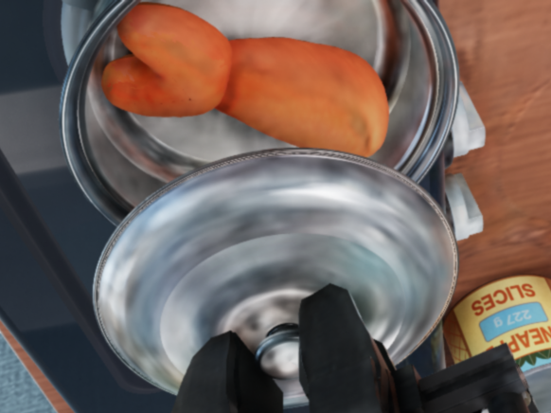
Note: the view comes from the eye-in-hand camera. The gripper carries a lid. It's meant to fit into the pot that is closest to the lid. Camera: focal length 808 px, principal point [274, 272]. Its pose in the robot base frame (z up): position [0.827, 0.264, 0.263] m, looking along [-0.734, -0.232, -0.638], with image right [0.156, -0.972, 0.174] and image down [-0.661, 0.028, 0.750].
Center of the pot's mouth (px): [264, 129]
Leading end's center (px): [278, 292]
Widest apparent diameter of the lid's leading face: 365 px
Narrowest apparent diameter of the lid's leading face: 253 px
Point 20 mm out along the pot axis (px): [278, 183]
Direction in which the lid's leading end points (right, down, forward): [-0.12, -0.70, 0.70]
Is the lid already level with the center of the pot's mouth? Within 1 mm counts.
No
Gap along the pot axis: 0.027 m
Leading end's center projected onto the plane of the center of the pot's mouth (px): [261, 220]
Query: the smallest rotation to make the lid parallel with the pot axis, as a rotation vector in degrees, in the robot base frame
[4, -4, 0]
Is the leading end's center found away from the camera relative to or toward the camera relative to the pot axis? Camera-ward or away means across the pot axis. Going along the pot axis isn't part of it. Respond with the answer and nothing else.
Away
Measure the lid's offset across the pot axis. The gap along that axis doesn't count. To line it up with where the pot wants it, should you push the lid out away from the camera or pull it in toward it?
Pull in
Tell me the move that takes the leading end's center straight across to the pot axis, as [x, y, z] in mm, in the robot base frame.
[32.6, 4.1, 0.0]
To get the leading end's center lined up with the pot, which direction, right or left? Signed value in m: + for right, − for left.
0.007
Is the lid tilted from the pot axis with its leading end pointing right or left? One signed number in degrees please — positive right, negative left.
2
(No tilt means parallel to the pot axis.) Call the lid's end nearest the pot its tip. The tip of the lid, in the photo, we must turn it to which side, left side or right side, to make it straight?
left
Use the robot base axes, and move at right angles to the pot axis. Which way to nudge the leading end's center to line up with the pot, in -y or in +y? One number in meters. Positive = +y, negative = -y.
0.004
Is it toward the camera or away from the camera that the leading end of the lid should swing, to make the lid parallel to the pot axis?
Toward
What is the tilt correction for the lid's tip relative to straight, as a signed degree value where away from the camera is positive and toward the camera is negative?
-5°
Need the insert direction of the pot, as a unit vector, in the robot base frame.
[0.00, 0.00, -1.00]
